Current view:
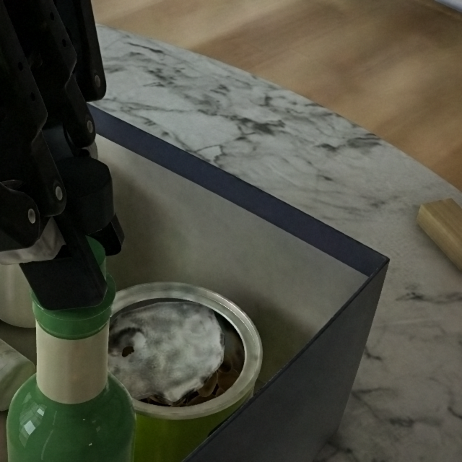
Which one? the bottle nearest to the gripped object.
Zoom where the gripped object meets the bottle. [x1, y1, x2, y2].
[0, 160, 140, 300]
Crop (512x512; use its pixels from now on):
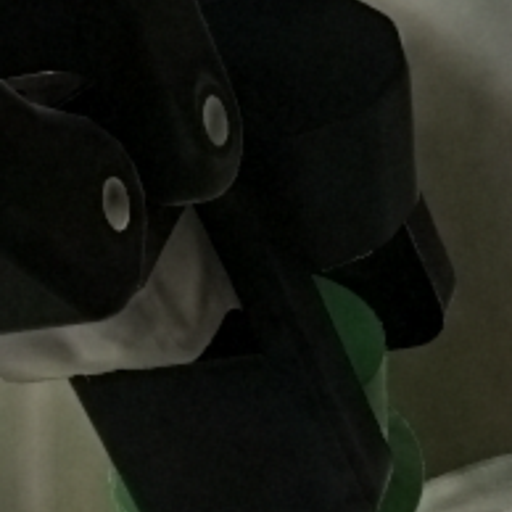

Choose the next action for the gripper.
Swing the gripped object's tail end 6.0 deg right, pivoting on its bottom. Move the gripped object 1 mm left and 1 mm towards the camera. Then guide it straight on.
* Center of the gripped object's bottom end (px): [286, 199]
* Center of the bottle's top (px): [269, 340]
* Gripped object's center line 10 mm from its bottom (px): [275, 104]
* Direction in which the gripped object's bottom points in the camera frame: [-0.01, 0.78, 0.62]
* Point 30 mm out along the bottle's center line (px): [273, 62]
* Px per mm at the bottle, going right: 11.6
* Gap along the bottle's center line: 15 mm
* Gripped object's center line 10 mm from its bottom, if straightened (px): [287, 105]
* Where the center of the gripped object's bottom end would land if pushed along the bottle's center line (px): [283, 330]
